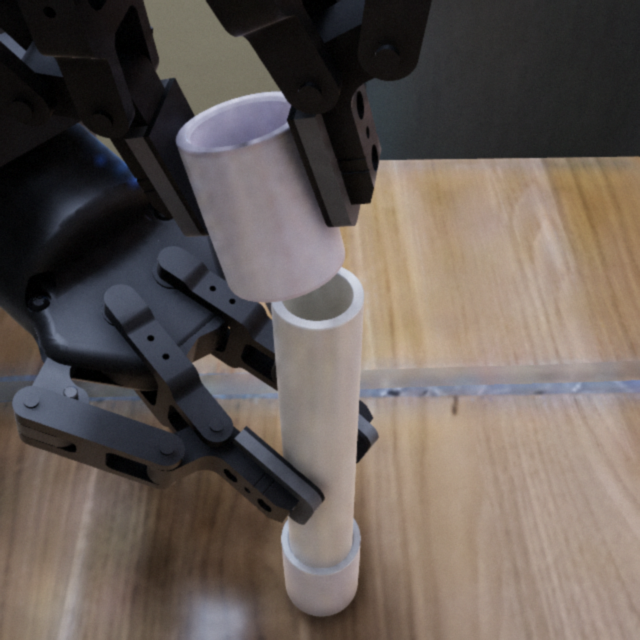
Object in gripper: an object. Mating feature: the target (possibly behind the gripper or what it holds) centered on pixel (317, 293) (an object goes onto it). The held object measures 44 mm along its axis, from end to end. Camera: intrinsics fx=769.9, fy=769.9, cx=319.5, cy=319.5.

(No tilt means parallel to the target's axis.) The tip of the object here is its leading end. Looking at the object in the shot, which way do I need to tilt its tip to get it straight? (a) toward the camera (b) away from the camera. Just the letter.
b
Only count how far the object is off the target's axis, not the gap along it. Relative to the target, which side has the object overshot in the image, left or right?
Left
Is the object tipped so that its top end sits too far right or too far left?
left
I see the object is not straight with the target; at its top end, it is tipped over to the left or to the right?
It is tipped to the left.
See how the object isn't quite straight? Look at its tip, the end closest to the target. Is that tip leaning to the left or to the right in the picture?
Right
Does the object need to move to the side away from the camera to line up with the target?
No
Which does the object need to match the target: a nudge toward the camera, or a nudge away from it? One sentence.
It needs a nudge toward the camera.
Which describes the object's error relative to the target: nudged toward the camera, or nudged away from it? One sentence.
It's nudged away from the camera.
